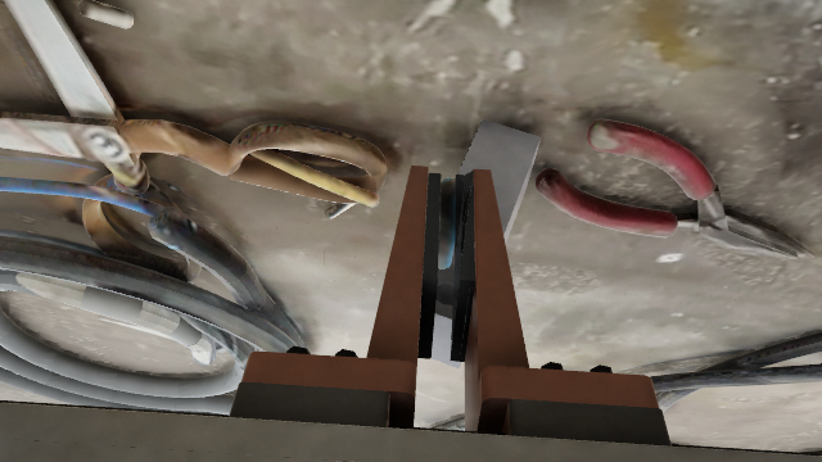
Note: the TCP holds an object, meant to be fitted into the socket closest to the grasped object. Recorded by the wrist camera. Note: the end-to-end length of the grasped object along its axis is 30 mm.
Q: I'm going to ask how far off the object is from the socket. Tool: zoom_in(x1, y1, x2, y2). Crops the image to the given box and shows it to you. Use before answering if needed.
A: zoom_in(360, 140, 550, 330)
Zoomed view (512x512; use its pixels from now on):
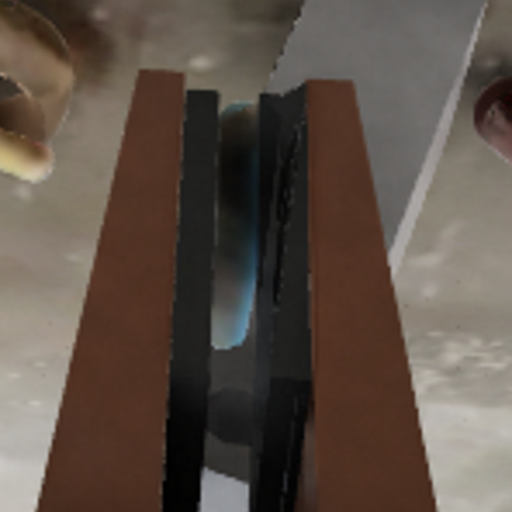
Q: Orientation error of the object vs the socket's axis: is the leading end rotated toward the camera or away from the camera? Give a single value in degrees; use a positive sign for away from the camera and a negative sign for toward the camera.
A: -12
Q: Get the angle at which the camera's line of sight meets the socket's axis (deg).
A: 28°
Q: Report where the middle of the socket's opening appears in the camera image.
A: (235, 416)
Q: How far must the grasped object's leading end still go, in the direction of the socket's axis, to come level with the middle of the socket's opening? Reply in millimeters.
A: 5.8 mm
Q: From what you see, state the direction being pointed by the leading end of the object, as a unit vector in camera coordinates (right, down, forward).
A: [-0.03, 0.72, 0.69]
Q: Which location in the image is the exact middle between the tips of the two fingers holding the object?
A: (235, 196)
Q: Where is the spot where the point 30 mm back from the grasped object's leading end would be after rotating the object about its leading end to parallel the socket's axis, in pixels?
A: (247, 164)
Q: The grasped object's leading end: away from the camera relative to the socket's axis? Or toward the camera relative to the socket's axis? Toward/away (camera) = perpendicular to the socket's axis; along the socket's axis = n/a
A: away
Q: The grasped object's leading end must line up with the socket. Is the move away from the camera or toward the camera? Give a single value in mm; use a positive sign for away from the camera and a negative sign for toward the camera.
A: -5.4
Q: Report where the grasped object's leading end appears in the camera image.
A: (222, 339)
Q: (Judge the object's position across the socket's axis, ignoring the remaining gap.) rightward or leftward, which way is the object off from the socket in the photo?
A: leftward
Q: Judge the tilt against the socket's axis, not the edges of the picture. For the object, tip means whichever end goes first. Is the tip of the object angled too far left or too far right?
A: Too far right
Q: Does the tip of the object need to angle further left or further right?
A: Further left
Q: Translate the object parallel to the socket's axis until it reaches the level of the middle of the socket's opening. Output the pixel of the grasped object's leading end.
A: (218, 367)
